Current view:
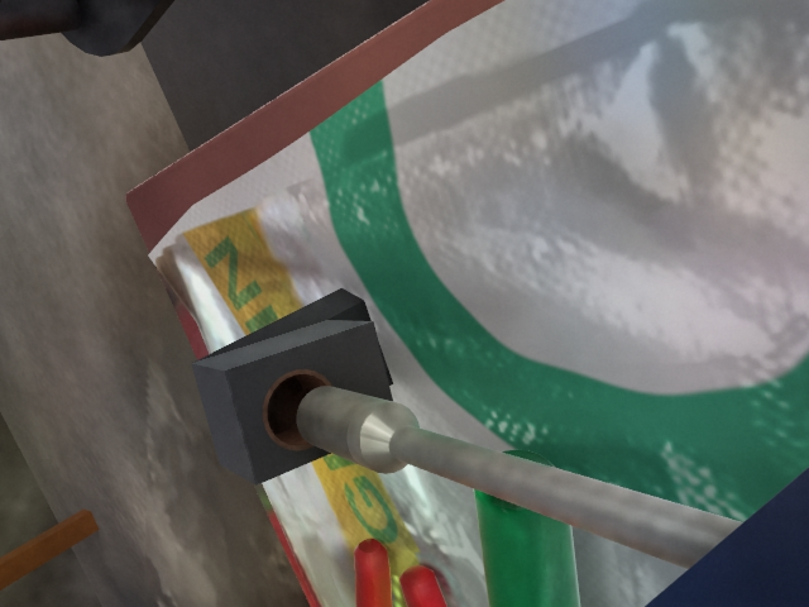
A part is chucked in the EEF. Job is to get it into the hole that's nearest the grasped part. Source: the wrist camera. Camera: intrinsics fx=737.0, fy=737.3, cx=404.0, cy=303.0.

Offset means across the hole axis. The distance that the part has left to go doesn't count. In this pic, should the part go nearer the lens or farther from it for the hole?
Nearer

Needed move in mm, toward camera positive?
3 mm

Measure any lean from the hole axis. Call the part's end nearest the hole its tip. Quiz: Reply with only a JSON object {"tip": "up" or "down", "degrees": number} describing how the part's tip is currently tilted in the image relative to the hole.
{"tip": "up", "degrees": 2}
